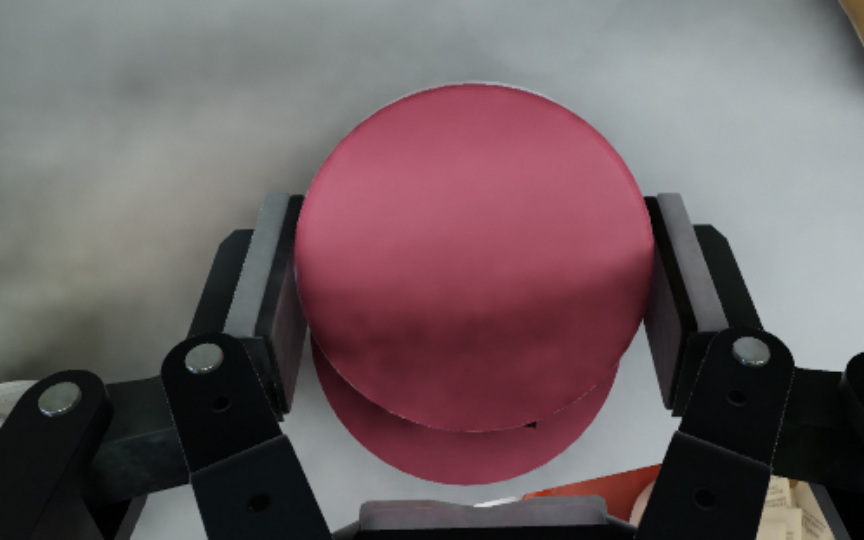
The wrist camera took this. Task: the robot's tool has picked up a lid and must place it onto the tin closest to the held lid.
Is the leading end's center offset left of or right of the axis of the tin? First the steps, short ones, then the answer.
Leading end at [474, 255], tin at [470, 321]
Gap along the axis ≈ 15.6 mm
Pushed straight on, it lands at [467, 261]
Its miss has a component of 3.6 px left
Scale that way ≈ 4.78 px/mm
Offset = 3.6 / 4.78 = 0.8 mm
=> left

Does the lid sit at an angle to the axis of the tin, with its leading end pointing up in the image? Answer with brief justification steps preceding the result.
Leading end at [474, 255]
10 mm back along its center line: [474, 270]
If it were straight, that would be at [480, 251]
The difference has a component of 19.1 px down in the image
At about 5.66 px/mm, that's 19.1 / 5.66 = 3.4 mm
Its back end leans asin(3.4 / 10) = 20° that way, so its leading end points up in the image
=> yes

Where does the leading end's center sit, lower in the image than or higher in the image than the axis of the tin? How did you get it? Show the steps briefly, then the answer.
Leading end at [474, 255], tin at [470, 321]
Gap along the axis ≈ 15.6 mm
Pushed straight on, it lands at [467, 261]
Its miss has a component of 60.6 px up in the image
Scale that way ≈ 4.83 px/mm
Offset = 60.6 / 4.83 = 12.5 mm
=> higher

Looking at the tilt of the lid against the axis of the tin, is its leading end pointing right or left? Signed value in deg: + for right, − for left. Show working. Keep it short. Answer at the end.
Leading end at [474, 255]
10 mm back along its center line: [474, 270]
If it were straight, that would be at [480, 251]
The difference has a component of 5.1 px left
At about 5.62 px/mm, that's 5.1 / 5.62 = 0.9 mm
Its back end leans asin(0.9 / 10) = 5° that way, so its leading end points right
=> 5

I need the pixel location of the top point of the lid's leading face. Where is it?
[475, 80]

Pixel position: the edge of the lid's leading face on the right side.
[646, 261]

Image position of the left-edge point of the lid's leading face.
[301, 250]

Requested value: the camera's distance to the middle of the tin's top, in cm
16.3 cm

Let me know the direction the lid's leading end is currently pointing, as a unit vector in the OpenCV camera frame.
[-0.02, -0.22, 0.98]

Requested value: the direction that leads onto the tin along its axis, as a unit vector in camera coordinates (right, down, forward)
[-0.11, 0.12, 0.99]
